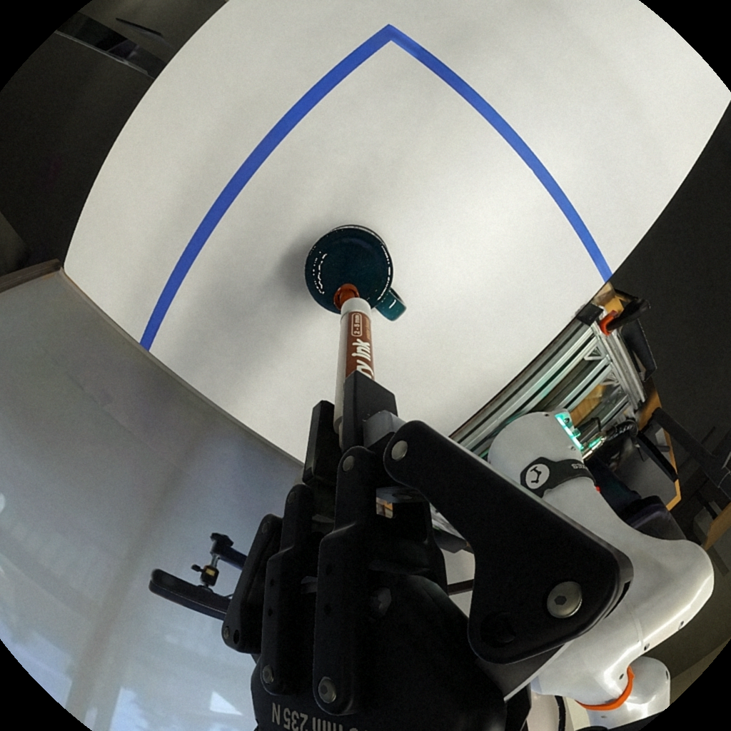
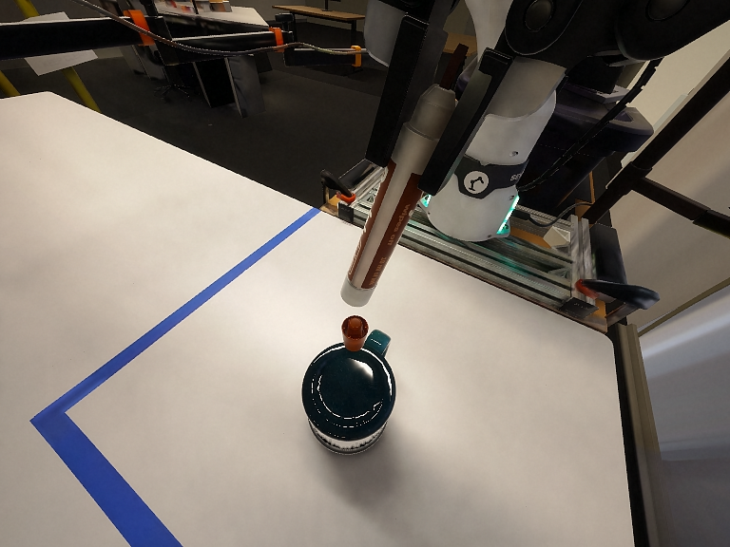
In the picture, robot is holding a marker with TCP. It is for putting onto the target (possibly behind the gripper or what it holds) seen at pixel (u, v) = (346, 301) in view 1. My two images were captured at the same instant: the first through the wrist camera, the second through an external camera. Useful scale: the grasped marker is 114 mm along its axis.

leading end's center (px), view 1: (356, 310)
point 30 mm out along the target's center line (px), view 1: (344, 314)
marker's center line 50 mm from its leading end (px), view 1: (355, 360)
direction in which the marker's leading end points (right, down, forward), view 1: [-0.02, -0.62, 0.78]
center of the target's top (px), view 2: (355, 322)
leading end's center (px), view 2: (355, 294)
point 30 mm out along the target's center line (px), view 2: (357, 296)
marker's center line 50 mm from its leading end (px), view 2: (383, 229)
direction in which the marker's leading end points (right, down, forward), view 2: [-0.29, 0.65, 0.70]
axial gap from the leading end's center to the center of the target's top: 22 mm
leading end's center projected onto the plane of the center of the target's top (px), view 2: (353, 313)
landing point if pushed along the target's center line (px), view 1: (356, 301)
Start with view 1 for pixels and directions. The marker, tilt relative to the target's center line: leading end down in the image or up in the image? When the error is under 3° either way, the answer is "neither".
up
